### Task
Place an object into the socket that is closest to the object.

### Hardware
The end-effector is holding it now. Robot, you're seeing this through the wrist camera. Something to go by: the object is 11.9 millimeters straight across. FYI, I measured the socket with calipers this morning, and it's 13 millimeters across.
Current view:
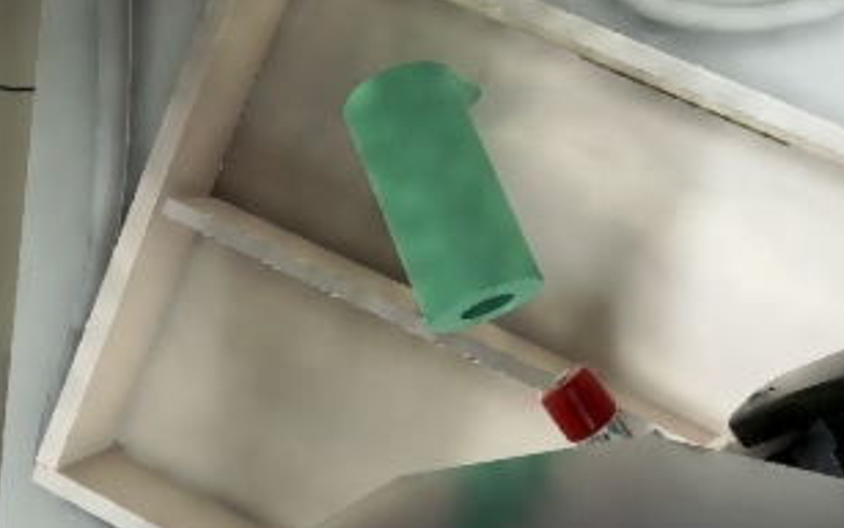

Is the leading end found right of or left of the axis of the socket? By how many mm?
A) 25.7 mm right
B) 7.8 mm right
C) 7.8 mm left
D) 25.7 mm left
B

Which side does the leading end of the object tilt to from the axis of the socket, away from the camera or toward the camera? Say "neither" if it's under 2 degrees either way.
toward

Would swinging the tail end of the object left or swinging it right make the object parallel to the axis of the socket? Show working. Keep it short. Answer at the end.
Leading end at (558, 377)
10 mm back along its center line: (589, 418)
If it were straight, that would be at (579, 425)
The difference has a component of 12.4 px right
At about 5.17 px/mm, that's 12.4 / 5.17 = 2.4 mm
Its tail end leans asin(2.4 / 10) = 14° that way, so its leading end points left
So: left

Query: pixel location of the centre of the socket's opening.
(487, 306)

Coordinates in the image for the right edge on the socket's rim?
(514, 294)

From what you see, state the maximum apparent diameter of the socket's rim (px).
59 px

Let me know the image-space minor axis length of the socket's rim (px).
13 px

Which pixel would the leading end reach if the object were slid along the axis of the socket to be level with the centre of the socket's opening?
(513, 274)
